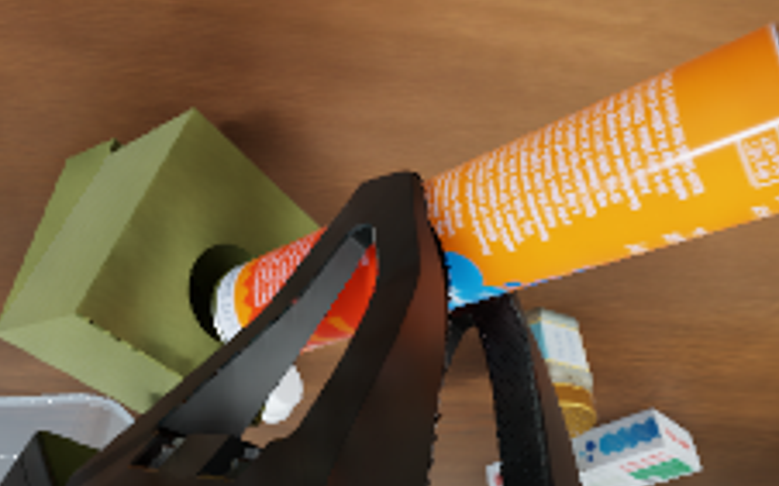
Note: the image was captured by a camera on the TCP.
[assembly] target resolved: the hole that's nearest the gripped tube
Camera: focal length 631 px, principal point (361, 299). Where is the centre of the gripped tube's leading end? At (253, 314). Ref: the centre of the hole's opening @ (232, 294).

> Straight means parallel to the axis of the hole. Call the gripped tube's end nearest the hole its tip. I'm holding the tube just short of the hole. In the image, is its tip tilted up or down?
Down
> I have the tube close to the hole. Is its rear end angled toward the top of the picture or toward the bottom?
Top
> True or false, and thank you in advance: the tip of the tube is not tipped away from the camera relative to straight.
True
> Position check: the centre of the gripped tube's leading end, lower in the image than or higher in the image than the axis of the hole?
Lower
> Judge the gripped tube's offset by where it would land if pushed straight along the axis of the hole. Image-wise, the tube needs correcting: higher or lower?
Higher
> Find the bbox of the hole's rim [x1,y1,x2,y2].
[188, 243, 271, 345]
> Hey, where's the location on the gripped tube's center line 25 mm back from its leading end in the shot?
(315, 291)
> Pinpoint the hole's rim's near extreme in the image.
(189, 301)
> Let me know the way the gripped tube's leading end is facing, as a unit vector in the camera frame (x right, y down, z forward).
[-0.74, 0.25, 0.62]
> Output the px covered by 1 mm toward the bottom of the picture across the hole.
3.5
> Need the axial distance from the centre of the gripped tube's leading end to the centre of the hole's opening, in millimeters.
7.1
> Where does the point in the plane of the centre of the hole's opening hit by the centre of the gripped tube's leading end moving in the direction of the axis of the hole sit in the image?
(237, 317)
